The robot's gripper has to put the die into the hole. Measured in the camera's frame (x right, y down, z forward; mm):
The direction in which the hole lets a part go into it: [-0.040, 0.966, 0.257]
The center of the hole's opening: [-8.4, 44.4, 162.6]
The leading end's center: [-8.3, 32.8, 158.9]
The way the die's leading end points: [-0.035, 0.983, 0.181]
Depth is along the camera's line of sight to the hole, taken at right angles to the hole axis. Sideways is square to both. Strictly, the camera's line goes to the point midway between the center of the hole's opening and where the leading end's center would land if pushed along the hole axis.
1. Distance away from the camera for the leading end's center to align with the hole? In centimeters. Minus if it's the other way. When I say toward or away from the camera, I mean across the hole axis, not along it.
0.1

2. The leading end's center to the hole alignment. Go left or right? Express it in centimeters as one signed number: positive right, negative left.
0.0

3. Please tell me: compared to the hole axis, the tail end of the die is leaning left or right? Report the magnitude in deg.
0 degrees

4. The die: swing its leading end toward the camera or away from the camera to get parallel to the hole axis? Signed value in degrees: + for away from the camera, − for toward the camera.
4
